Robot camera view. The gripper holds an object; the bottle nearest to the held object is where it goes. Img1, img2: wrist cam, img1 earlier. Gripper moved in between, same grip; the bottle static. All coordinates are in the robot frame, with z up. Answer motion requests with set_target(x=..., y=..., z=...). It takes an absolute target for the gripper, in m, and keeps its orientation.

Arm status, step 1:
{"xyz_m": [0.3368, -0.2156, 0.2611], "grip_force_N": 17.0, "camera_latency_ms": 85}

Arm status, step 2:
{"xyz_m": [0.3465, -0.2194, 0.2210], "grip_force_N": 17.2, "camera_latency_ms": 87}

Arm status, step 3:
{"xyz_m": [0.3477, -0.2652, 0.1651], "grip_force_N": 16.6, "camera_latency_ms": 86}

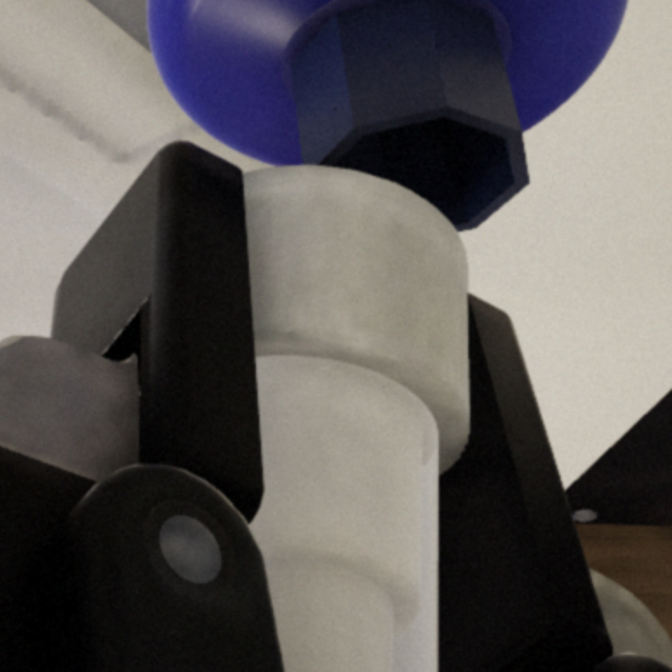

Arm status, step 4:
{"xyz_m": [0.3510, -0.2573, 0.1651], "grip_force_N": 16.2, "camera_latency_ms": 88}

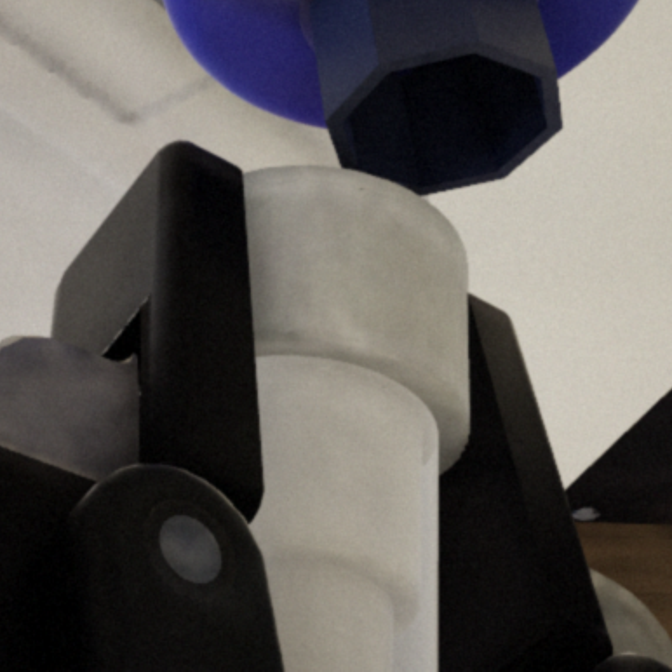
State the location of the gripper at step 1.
[0.3368, -0.2156, 0.2611]
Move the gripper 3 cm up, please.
set_target(x=0.3510, y=-0.2573, z=0.1951)
